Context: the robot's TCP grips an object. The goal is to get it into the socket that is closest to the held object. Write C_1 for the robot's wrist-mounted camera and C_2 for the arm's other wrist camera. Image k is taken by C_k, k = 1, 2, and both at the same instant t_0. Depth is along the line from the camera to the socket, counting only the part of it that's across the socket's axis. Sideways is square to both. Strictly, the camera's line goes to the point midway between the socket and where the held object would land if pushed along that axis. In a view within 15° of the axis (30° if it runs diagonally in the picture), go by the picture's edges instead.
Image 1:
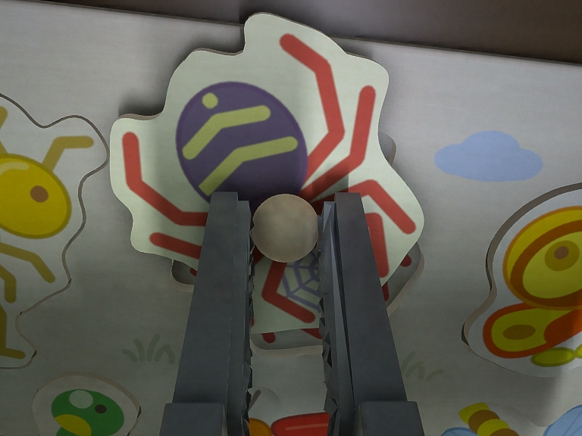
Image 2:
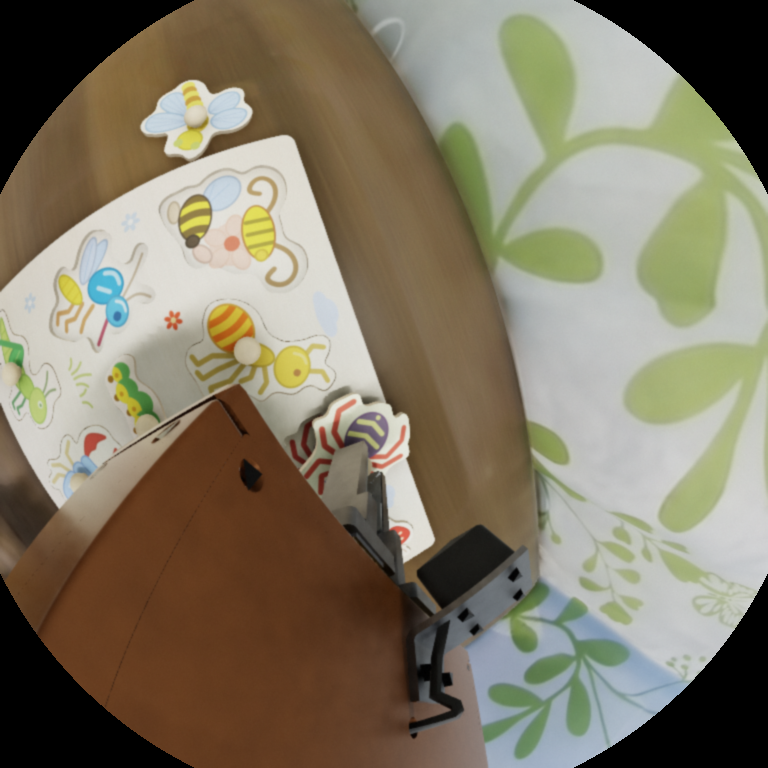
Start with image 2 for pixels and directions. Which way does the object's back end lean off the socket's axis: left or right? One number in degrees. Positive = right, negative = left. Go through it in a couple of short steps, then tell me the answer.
Leading end at x=356, y=451
10 mm back along its center line: x=363, y=459
If it were straight, that would be at x=363, y=459
The difference has a component of 0.3 px right
At about 1.97 px/mm, that's 0.3 / 1.97 = 0.2 mm
Its back end leans asin(0.2 / 10) = 1° that way, so its leading end points left
Answer: 1
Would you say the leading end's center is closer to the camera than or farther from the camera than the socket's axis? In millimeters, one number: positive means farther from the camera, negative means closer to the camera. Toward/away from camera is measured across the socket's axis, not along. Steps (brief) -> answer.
Image 2: leading end at x=356, y=451, socket at x=329, y=467
Image 1: leading end at x=275, y=187, socket at x=296, y=241
Let g be the gap along the axis, d the offset away from image 2's camera, and s the offset to the right in image 2
s ≈ 17.6 mm
In image 2 it looks 0.0 mm out along the axis: 0.52 g + 0.85 d - 0.08 s = 0.0
In image 1 it looks -3.0 mm across the axis (right is positive): 1.0 d + 0.09 s = -3.0
Solving: g = 10.2 mm, d = -4.6 mm
Answer: -4.6
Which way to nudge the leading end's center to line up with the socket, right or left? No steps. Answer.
Left
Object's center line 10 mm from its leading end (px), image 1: x=276, y=207
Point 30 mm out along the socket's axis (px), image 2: x=345, y=495
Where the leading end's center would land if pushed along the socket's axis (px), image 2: x=350, y=443
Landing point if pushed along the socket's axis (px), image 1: x=274, y=169
